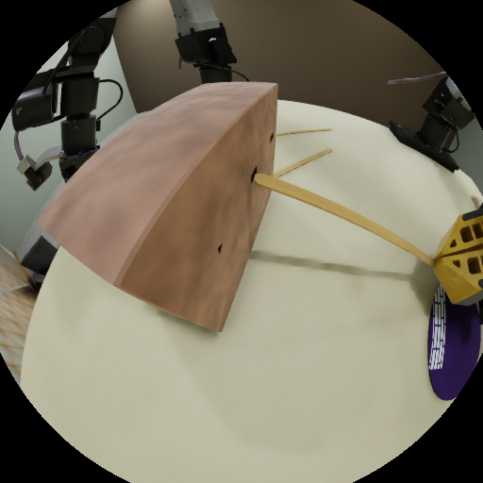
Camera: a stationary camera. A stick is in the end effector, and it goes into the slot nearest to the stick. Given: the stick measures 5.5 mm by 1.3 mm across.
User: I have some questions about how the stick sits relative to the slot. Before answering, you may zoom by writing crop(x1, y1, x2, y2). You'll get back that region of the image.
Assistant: crop(240, 120, 350, 230)
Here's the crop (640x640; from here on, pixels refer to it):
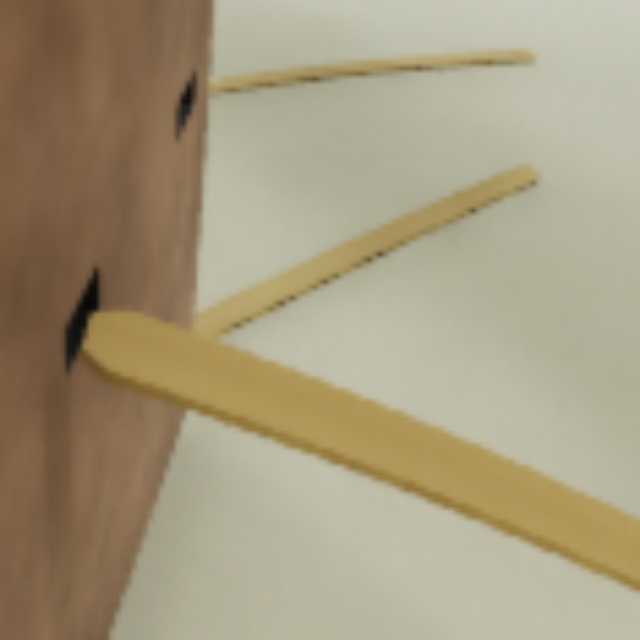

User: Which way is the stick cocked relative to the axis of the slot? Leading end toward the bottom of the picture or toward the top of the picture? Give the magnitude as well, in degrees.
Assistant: Up, 8°

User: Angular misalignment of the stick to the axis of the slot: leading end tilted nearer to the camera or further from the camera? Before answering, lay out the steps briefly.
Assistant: If it were straight, the stick would be seen about 77° from end-on
It's seen about 92° from end-on
Its tail end leans 92 - 77 = 15° further from the camera, so its leading end points nearer to the camera
=> Nearer

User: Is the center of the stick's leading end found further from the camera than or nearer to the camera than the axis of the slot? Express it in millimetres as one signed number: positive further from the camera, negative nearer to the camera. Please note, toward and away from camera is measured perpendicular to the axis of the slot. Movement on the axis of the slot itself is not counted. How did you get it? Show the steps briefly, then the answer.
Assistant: Leading end at (84, 335), slot at (83, 317)
Gap along the axis ≈ 2.3 mm
Pushed straight in, it lands at (51, 329)
Its miss has a component of 29.5 px nearer to the camera
Scale that way ≈ 3.32 px/mm
Offset = 29.5 / 3.32 = 8.9 mm
=> -8.9

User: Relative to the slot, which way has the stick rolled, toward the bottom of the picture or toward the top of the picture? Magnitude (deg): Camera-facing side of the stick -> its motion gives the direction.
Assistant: Unclear from this view: probably between 7° up and 25° down. A closer look or another angle would help.

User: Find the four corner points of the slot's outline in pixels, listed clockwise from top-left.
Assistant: (97, 265), (98, 306), (68, 371), (67, 328)

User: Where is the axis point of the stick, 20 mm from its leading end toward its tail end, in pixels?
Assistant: (359, 433)

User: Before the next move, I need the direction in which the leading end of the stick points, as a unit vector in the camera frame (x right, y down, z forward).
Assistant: [-0.95, -0.29, -0.07]

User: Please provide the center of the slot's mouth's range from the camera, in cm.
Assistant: 8.1 cm

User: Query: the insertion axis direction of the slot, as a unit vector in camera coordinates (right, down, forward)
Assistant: [-0.95, -0.24, 0.21]
